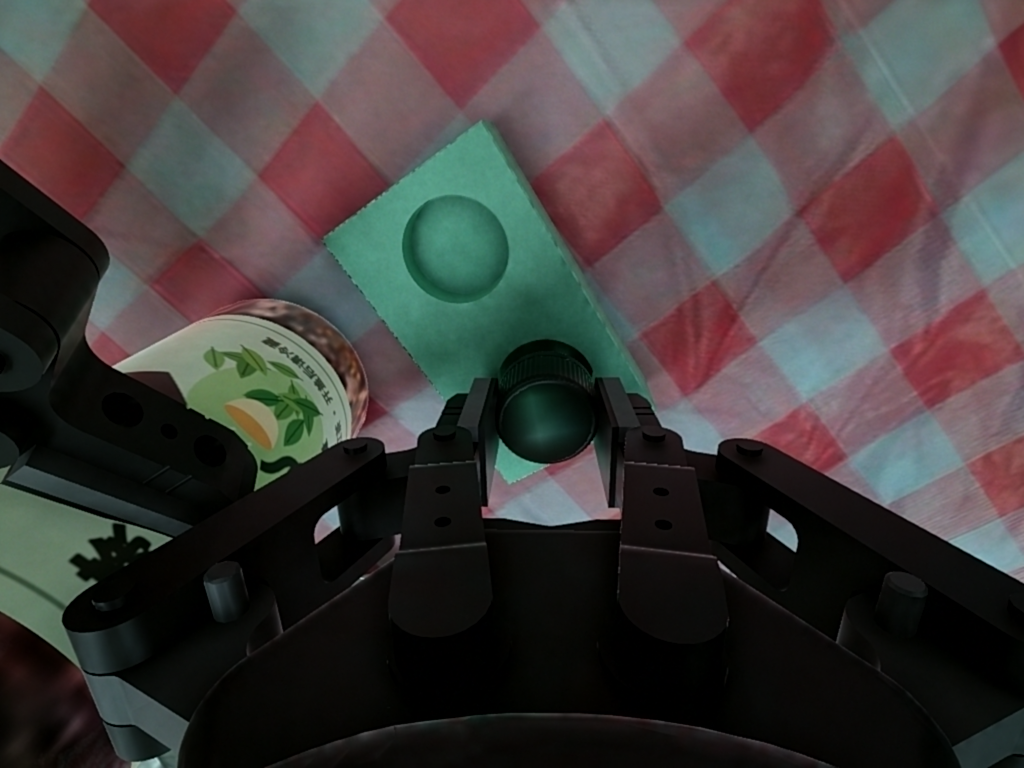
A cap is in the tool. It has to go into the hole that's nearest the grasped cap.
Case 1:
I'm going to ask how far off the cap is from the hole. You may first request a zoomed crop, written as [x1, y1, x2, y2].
[450, 300, 660, 510]
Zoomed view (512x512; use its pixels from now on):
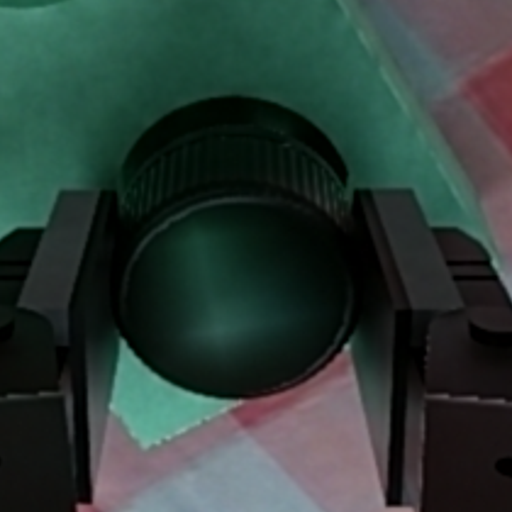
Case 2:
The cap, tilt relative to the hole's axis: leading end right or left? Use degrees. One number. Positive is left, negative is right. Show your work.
Leading end at x=234, y=231
10 mm back along its center line: x=235, y=270
If it were straight, that would be at x=233, y=269
The difference has a component of 1.9 px right
At about 8.37 px/mm, that's 1.9 / 8.37 = 0.2 mm
Its back end leans asin(0.2 / 10) = 1° that way, so its leading end points left
So: 1
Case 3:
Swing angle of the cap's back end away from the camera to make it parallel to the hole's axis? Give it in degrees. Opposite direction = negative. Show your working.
Leading end at x=234, y=231
10 mm back along its center line: x=235, y=270
If it were straight, that would be at x=233, y=269
The difference has a component of 1.0 px away from the camera
At about 7.35 px/mm, that's 1.0 / 7.35 = 0.1 mm
Its back end leans asin(0.1 / 10) = 1° that way, so its leading end points towards the camera
So: -1
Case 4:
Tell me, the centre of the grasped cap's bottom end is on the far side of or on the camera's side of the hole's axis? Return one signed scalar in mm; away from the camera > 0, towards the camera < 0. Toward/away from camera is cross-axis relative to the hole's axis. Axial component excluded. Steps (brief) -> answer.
Leading end at x=234, y=231, hole at x=233, y=207
Gap along the axis ≈ 3.6 mm
Pushed straight in, it lands at x=235, y=219
Its miss has a component of 11.7 px away from the camera
Scale that way ≈ 6.97 px/mm
Offset = 11.7 / 6.97 = 1.7 mm
So: 1.7
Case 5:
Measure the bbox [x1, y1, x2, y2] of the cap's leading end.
[118, 124, 352, 330]
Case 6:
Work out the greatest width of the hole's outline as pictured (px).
238 px
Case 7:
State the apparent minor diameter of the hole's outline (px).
213 px
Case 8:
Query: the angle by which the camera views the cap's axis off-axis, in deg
28 degrees
